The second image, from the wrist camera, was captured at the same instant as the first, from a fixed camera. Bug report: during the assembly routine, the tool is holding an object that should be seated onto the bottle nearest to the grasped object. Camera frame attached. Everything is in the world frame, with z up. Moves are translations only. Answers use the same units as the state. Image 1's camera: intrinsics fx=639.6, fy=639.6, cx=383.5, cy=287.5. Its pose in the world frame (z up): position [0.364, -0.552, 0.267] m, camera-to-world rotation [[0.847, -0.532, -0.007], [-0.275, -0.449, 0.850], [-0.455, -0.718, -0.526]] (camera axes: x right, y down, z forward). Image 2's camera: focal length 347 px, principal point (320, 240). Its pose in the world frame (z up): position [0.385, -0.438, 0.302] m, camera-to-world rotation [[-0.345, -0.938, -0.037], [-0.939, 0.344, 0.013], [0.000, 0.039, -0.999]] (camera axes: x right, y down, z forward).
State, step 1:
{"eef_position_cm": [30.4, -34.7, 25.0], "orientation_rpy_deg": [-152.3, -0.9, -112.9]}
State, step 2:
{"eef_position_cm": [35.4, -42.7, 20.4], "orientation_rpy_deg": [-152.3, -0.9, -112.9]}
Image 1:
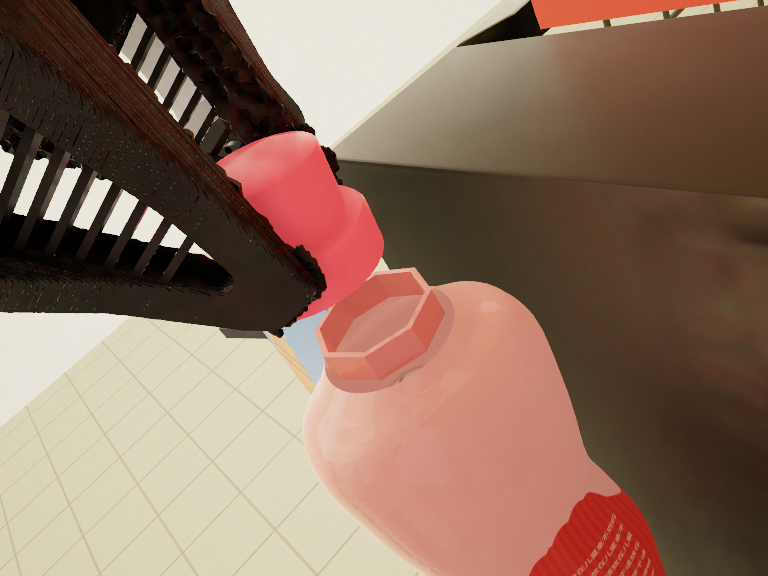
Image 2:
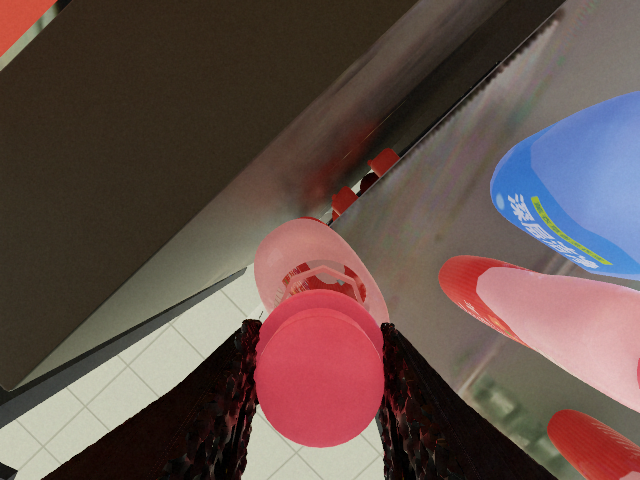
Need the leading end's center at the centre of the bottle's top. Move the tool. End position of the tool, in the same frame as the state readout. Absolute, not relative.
[36.1, -43.0, 18.8]
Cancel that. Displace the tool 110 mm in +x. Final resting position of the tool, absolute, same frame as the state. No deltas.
[46.4, -42.7, 20.4]
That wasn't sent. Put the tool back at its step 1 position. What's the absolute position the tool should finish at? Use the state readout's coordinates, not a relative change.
[30.4, -34.7, 25.0]
